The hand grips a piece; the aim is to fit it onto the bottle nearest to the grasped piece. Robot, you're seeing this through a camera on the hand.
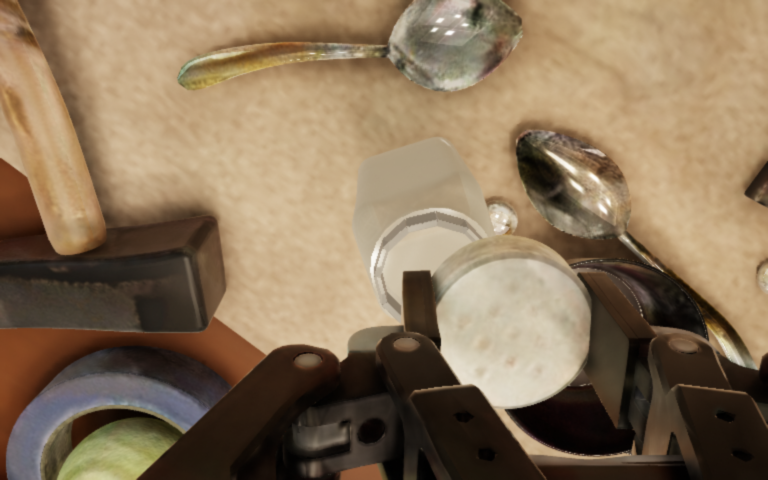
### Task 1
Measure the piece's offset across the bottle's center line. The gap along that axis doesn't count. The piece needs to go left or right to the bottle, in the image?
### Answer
Left
